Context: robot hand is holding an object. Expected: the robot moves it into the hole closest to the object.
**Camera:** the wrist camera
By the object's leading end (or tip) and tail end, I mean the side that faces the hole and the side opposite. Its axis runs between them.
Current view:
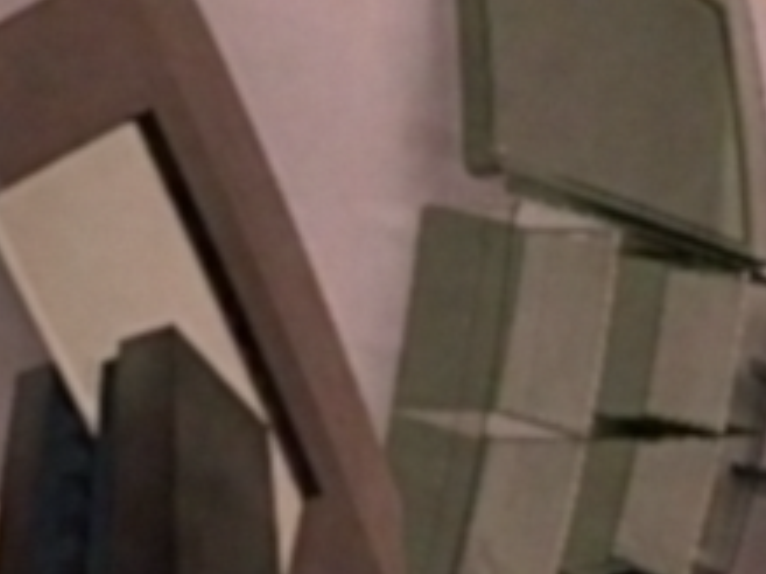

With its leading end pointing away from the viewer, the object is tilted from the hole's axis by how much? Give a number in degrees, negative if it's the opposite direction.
0
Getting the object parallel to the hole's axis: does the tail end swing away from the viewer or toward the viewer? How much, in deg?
0°
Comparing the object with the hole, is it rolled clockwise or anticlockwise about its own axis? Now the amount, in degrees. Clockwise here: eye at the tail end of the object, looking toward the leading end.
0°
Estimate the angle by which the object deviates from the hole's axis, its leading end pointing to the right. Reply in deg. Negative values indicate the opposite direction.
3
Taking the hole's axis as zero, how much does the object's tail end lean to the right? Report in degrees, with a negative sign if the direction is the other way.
-3
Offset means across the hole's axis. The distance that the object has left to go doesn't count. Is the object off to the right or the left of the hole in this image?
The left
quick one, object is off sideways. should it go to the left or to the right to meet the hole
to the right
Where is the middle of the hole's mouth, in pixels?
[236, 325]
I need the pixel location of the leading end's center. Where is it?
[223, 329]
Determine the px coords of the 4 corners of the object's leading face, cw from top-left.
[125, 124], [133, 121], [301, 502], [295, 503]
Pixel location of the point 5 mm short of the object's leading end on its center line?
[215, 346]
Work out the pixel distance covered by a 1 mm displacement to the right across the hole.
7.1
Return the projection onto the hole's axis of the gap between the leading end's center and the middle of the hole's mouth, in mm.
3.3
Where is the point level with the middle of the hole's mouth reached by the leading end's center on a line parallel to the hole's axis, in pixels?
[226, 318]
